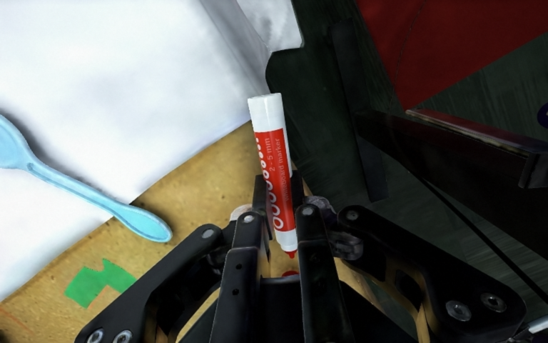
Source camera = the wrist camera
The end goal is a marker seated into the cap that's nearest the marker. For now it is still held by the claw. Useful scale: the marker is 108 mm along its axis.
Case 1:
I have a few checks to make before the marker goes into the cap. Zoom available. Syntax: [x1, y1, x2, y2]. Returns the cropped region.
[240, 210, 340, 310]
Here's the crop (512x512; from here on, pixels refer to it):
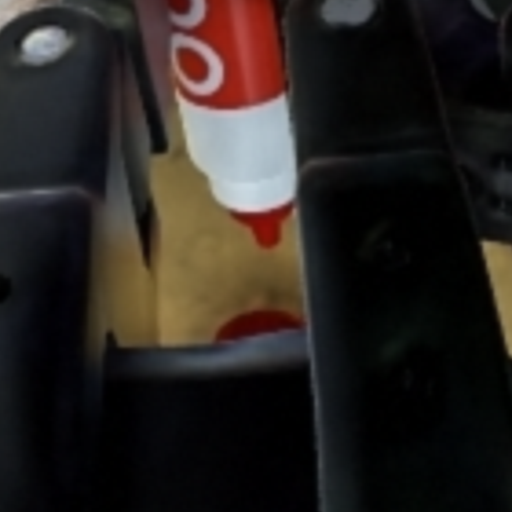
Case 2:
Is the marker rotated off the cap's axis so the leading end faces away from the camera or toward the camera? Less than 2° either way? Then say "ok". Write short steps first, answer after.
If it were straight, the marker would be seen about 50° from end-on
It's seen about 49° from end-on
Its tail end leans 50 - 49 = 1° toward the camera, so its leading end points away from the camera
Answer: ok
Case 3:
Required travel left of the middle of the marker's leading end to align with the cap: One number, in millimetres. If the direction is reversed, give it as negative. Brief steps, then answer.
Leading end at [268, 240], cap at [268, 351]
Gap along the axis ≈ 19.2 mm
Pushed straight in, it lands at [269, 351]
Its miss has a component of 1.2 px right
Scale that way ≈ 7.14 px/mm
Offset = 1.2 / 7.14 = 0.2 mm
Answer: 0.2
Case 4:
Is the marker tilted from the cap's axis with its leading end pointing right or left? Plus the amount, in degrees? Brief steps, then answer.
Leading end at [268, 240]
30 mm back along its center line: [235, 51]
If it were straight, that would be at [266, 46]
The difference has a component of 30.5 px left
At about 7.91 px/mm, that's 30.5 / 7.91 = 3.9 mm
Its tail end leans asin(3.9 / 30) = 7° that way, so its leading end points right
Answer: 7° right
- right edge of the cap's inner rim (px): [317, 352]
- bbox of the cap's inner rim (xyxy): [221, 316, 316, 389]
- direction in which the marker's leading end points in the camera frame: [0.17, 0.92, 0.35]
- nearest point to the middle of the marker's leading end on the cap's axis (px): [267, 239]
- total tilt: 7°
